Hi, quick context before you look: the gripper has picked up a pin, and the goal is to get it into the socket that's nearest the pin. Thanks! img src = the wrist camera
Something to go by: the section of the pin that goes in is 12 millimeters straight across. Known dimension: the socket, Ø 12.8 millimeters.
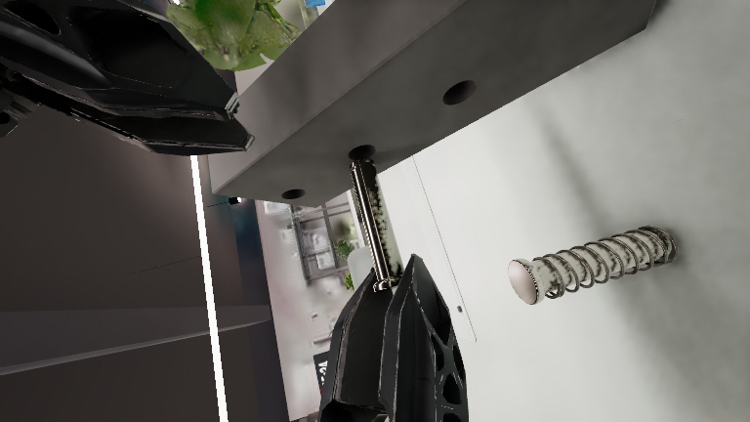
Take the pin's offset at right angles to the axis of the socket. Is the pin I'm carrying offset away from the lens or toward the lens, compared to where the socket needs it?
It's offset away from the lens.
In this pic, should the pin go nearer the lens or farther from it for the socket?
Nearer
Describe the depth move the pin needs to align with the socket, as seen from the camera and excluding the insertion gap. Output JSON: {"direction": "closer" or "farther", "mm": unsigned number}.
{"direction": "closer", "mm": 8.1}
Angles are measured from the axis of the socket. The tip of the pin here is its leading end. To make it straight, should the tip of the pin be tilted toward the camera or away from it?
The tip should be tilted 2° toward the camera.
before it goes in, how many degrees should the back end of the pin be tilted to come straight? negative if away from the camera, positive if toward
-2°
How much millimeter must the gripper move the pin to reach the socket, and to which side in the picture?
1.8 mm to the right
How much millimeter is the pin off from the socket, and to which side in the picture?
1.8 mm to the left
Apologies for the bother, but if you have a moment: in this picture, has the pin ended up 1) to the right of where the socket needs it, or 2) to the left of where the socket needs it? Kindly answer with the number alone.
2
